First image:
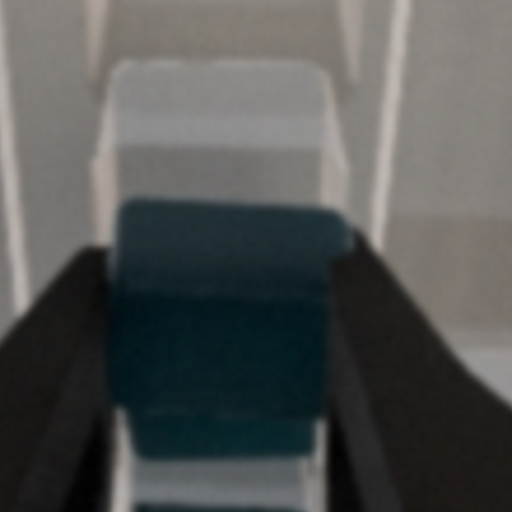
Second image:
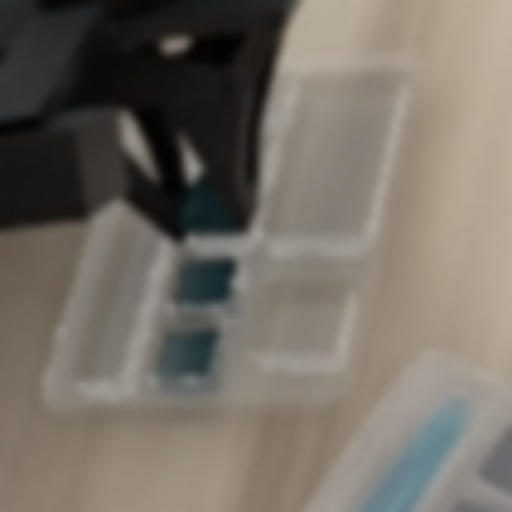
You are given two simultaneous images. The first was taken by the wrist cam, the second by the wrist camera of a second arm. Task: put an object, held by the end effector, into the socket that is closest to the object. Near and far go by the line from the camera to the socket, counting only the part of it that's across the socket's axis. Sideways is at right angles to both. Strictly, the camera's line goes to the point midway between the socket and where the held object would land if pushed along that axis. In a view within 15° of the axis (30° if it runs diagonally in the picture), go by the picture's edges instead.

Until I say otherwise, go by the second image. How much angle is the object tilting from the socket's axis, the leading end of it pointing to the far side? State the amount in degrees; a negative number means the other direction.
2
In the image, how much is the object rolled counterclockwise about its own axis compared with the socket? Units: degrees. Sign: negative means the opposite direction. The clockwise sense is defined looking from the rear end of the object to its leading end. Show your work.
Across its leading end, its midline runs from [193, 212] to [249, 213]
Matched to the socket, that would run from [193, 214] to [250, 212]
So it's rolled about 4° clockwise
Answer: -4
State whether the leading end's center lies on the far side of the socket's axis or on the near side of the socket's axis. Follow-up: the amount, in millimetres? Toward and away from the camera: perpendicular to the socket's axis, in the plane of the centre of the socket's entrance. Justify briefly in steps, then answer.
The second image: leading end at [221, 213], socket at [222, 210]
The first image: leading end at [224, 263], socket at [218, 238]
Let g be the gap along the axis, d the offset away from the second image's camera, and s the offset to the right in the second image
s ≈ -0.6 mm
In the second image it looks -0.6 mm out along the axis: 0.68 g + 0.73 d = -0.6
In the first image it looks 2.2 mm out along the axis: 0.77 g - 0.56 d - 0.32 s = 2.2
Solving: g = 1.2 mm, d = -1.9 mm
Answer: Near side, 1.9 mm
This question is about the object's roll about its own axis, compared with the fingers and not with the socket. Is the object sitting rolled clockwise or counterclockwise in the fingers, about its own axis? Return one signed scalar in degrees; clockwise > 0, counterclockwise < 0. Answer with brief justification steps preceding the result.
Across its leading end, its midline runs from [193, 212] to [249, 213]
Square in the fingers, that would run from [192, 215] to [250, 211]
So it's rolled about 6° clockwise
Answer: 6
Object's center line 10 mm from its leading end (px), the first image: [225, 360]
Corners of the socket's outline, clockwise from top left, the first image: [91, 146], [352, 152], [335, 323], [99, 315]
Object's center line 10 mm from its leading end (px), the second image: [213, 195]
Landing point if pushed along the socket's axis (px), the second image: [222, 215]
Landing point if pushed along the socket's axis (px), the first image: [224, 253]
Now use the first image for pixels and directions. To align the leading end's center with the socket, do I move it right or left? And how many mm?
Left, 0.5 mm
